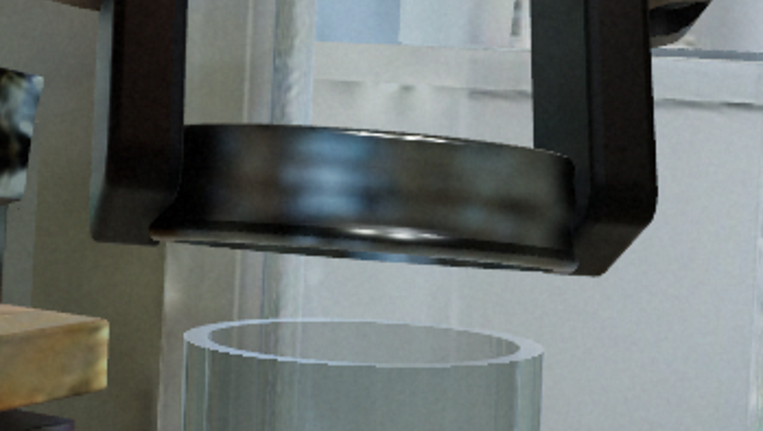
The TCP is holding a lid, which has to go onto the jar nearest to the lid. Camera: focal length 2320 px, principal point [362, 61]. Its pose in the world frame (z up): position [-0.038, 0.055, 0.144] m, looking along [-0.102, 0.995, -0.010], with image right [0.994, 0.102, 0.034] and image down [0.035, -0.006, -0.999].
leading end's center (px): [362, 256]
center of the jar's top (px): [363, 340]
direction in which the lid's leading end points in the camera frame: [-0.08, 0.99, -0.11]
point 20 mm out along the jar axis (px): [370, 146]
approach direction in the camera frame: [-0.03, 1.00, 0.01]
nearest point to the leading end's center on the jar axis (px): [366, 252]
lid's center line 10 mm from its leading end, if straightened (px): [365, 157]
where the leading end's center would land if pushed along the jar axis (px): [359, 345]
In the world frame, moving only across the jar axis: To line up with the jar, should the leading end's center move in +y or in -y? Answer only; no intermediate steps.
+y
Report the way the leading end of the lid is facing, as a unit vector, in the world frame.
[-0.03, -0.12, -0.99]
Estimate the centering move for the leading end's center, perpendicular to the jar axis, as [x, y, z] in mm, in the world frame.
[0.0, 4.0, 0.0]
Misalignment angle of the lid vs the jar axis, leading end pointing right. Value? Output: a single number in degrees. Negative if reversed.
-2
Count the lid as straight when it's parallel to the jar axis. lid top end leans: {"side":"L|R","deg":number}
{"side":"R","deg":2}
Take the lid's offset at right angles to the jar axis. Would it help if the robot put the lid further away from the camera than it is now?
Yes
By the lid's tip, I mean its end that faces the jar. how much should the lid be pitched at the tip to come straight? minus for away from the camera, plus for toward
-7°
